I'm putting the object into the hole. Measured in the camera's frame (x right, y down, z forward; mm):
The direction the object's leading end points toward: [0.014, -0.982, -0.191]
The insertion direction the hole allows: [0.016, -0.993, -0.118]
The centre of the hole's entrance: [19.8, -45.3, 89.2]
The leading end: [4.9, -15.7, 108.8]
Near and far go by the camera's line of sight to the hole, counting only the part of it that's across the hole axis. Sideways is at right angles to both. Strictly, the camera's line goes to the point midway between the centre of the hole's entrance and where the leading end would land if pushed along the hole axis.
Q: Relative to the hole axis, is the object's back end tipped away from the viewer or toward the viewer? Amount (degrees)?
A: 4° away
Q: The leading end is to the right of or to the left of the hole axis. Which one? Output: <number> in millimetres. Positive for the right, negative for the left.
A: -16.1
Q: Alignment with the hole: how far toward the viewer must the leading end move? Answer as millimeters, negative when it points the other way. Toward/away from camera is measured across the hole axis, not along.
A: 14.2
